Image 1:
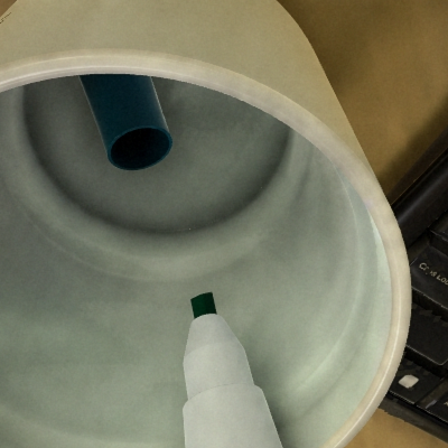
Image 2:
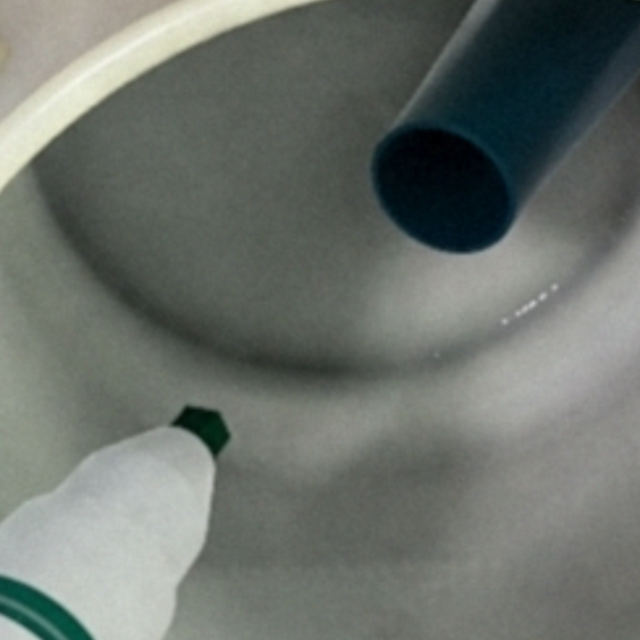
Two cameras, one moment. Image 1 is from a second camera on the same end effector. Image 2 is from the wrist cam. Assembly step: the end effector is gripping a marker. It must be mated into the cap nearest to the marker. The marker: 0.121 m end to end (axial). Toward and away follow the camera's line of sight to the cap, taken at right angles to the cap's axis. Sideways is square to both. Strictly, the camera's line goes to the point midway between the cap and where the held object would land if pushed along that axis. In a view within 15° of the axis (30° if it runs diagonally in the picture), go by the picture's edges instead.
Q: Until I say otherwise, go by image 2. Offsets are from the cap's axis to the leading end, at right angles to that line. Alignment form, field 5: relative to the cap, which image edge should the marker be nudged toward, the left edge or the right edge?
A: Right edge
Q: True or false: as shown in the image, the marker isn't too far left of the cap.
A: False
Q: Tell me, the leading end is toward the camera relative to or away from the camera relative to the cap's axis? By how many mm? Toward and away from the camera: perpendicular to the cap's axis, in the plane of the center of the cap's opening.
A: away, 5.6 mm
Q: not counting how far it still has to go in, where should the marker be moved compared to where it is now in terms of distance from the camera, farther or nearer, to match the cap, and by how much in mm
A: nearer, 5.6 mm
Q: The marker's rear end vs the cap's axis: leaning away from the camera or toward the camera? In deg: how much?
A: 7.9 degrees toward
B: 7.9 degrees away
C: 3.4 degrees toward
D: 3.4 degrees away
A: A
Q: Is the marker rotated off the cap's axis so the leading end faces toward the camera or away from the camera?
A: away
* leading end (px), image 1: (202, 291)
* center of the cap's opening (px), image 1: (140, 148)
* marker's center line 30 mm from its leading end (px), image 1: (231, 430)
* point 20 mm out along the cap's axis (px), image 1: (165, 221)
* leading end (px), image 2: (206, 414)
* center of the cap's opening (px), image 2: (442, 189)
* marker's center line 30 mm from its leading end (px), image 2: (48, 611)
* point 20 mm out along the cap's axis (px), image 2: (349, 312)
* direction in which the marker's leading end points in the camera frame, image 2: [0.47, -0.54, 0.70]
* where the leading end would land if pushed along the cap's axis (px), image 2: (376, 196)
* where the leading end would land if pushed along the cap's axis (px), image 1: (156, 163)
